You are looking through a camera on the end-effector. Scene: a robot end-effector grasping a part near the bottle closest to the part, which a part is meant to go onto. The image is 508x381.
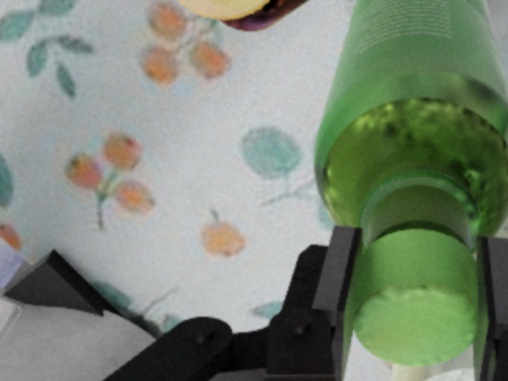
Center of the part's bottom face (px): (417, 273)
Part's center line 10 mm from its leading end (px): (416, 304)
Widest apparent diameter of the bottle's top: 107 px
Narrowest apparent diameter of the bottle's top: 87 px
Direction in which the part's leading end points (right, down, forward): [0.11, -0.58, 0.81]
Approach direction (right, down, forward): [0.13, -0.43, 0.90]
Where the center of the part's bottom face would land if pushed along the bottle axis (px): (417, 267)
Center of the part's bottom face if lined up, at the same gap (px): (418, 272)
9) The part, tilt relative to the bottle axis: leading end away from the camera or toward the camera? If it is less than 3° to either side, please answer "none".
Toward
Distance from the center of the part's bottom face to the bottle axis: 0.6 mm
